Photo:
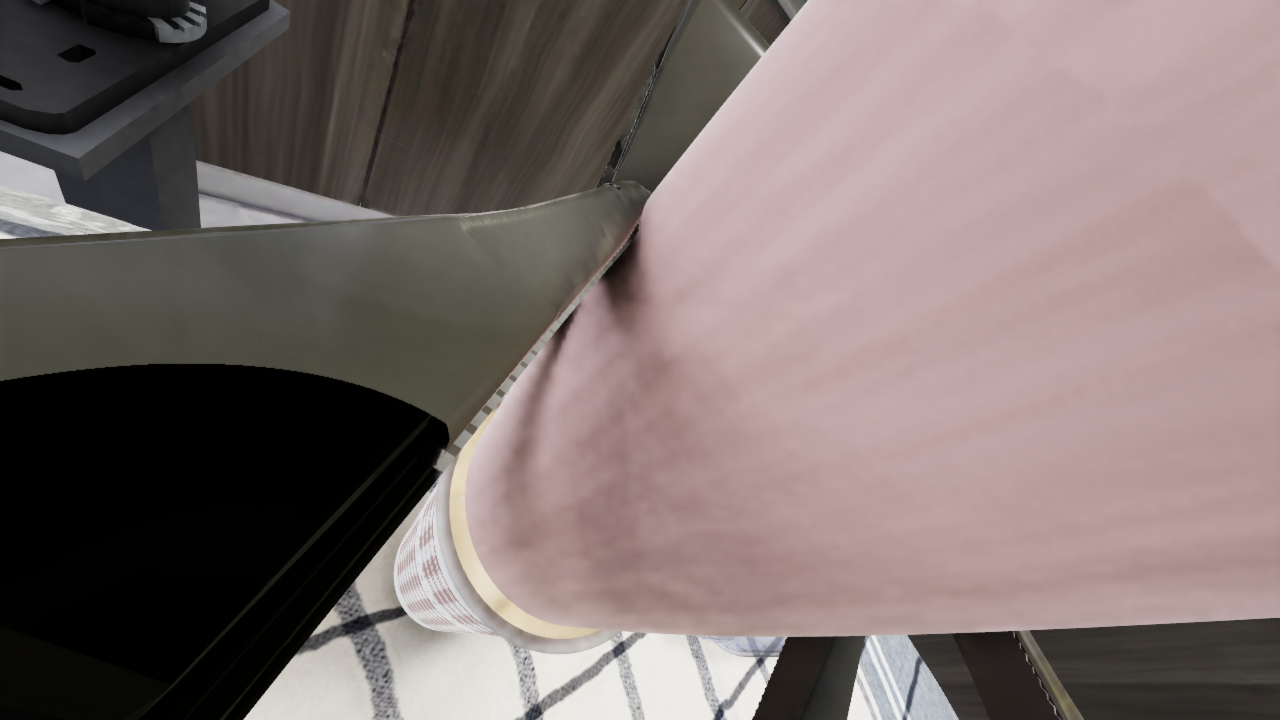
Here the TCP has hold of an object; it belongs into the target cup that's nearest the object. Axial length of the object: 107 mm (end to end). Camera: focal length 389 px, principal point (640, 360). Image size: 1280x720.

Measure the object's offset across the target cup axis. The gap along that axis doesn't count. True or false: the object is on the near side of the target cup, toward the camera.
True

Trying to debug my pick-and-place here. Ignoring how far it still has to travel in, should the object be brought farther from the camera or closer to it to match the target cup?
Farther
